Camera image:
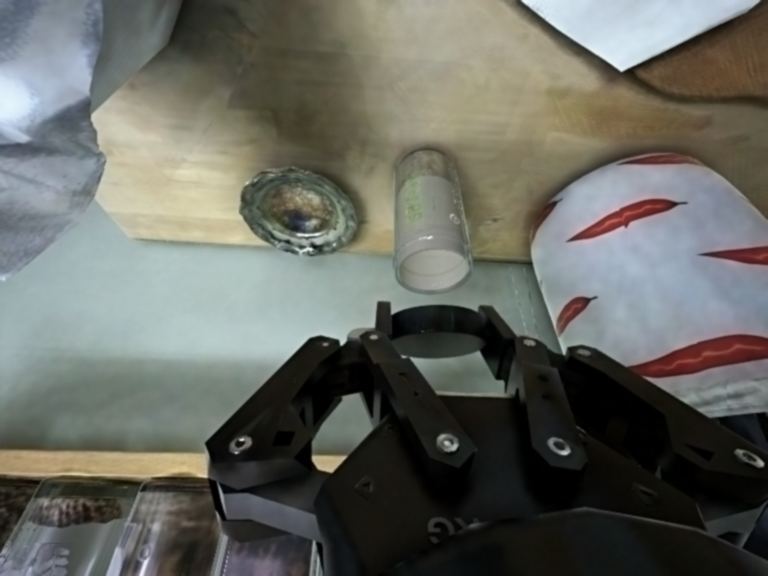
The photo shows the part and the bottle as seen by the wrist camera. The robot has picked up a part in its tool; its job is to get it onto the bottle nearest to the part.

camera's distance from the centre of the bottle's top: 18.6 cm
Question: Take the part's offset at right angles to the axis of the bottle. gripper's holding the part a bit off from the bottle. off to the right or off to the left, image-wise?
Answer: to the left
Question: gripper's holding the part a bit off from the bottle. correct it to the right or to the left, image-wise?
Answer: to the right
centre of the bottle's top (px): (433, 273)
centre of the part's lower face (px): (433, 323)
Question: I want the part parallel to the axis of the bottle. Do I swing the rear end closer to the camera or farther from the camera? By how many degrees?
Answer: closer, 8.3 degrees
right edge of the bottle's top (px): (473, 269)
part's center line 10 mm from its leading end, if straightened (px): (435, 340)
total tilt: 8.5 degrees
